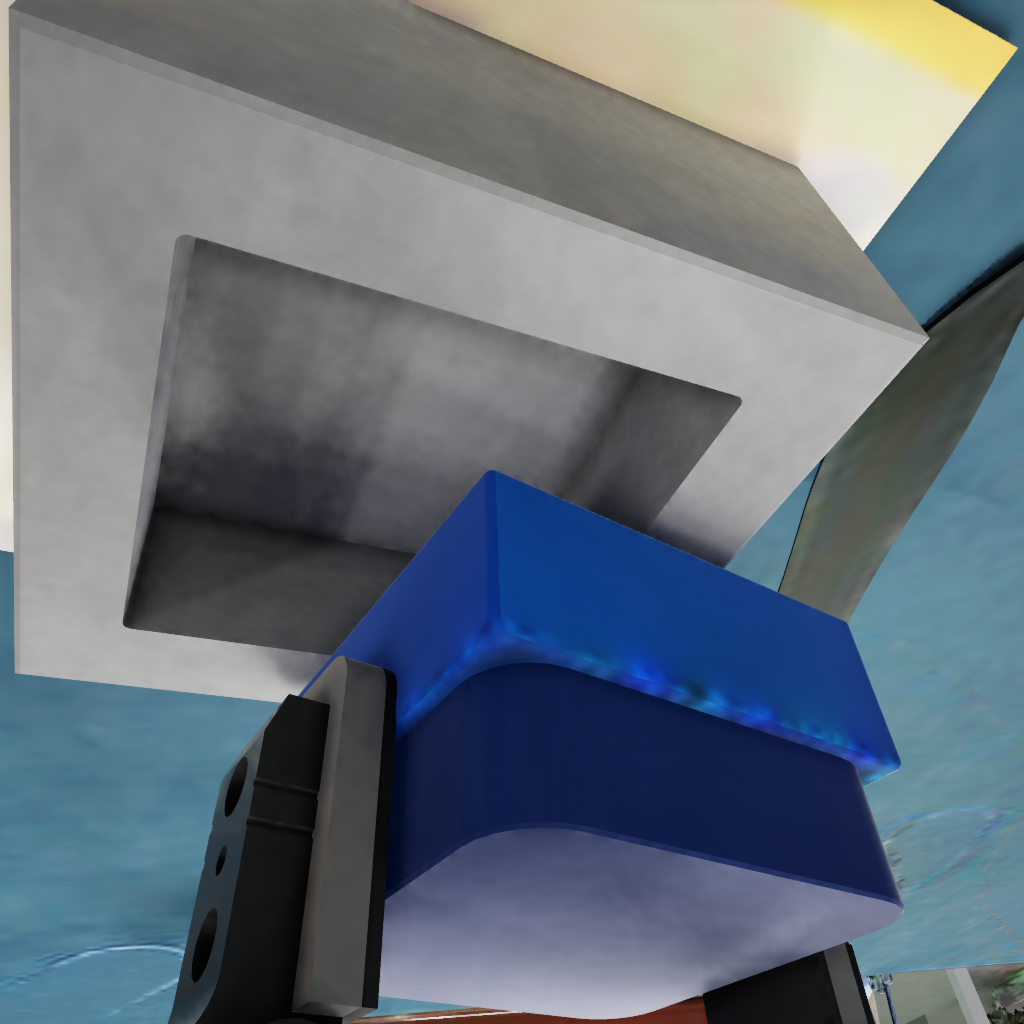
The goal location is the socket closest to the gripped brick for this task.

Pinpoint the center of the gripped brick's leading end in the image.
[555, 664]
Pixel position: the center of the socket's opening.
[406, 523]
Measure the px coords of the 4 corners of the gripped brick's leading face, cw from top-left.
[488, 462], [849, 619], [595, 786], [286, 705]
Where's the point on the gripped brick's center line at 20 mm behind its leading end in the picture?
[566, 786]
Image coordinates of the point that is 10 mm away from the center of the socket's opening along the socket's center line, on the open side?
[407, 581]
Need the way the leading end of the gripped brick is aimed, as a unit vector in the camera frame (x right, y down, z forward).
[-0.04, -0.73, 0.68]
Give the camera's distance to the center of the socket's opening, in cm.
11.2 cm
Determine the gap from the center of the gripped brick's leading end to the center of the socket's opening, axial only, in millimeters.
5.7
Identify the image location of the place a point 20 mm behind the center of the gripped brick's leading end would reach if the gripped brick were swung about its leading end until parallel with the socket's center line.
[575, 785]
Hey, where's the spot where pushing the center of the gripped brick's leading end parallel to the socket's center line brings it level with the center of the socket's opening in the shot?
[550, 634]
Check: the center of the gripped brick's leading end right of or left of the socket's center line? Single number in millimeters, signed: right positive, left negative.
19.3
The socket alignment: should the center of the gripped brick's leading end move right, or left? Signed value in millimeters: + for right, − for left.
-19.3
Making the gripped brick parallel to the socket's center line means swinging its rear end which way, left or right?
right
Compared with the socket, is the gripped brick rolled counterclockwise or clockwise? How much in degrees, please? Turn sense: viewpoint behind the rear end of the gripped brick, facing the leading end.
10.0° clockwise
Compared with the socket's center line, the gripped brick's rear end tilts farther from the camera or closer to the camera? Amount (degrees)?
0.3° closer
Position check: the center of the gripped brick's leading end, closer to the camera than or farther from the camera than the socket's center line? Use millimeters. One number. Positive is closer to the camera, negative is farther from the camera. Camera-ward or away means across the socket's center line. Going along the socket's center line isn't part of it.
-29.8
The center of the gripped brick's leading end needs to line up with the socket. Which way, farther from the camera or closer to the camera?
closer
